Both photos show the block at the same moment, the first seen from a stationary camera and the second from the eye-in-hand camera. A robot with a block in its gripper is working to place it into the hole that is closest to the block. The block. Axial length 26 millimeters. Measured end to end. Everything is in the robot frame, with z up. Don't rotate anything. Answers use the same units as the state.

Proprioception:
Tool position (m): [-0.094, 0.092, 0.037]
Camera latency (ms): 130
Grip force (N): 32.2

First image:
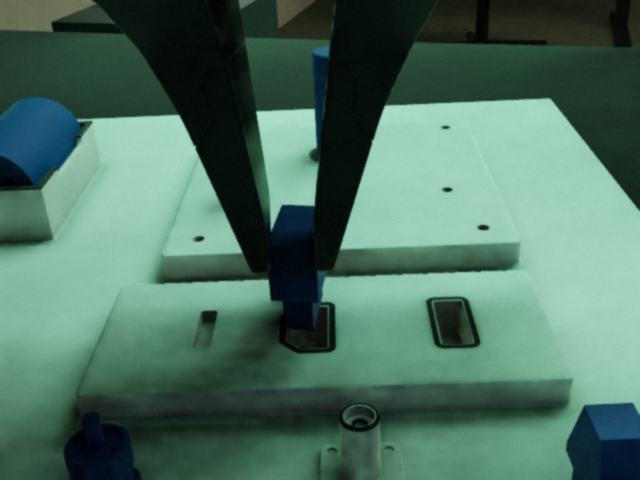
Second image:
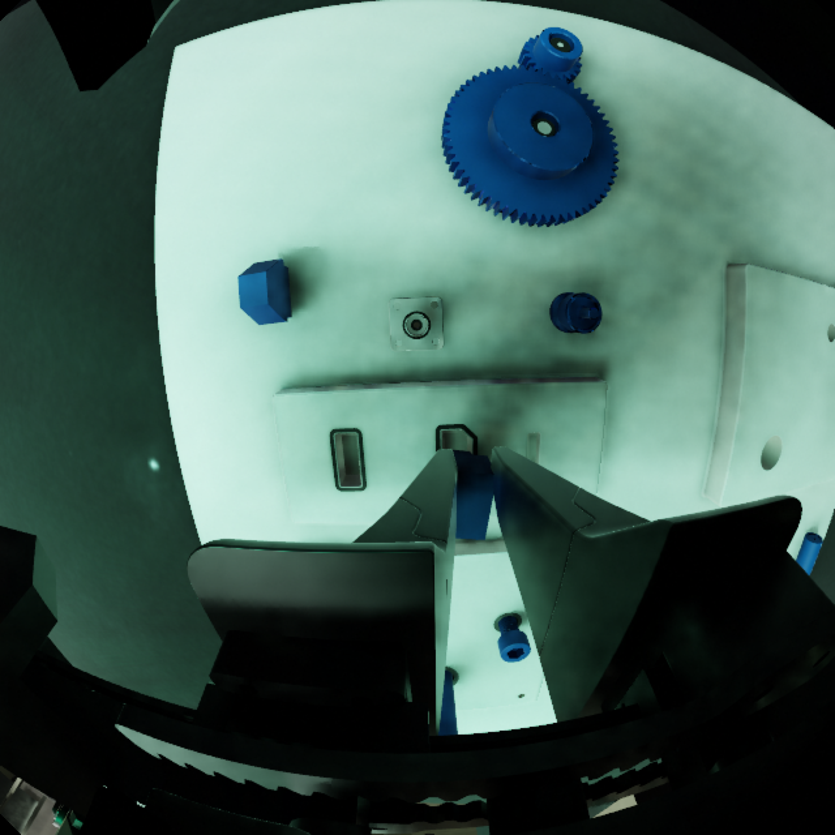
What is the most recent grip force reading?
32.2 N
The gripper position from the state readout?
[-0.094, 0.092, 0.037]
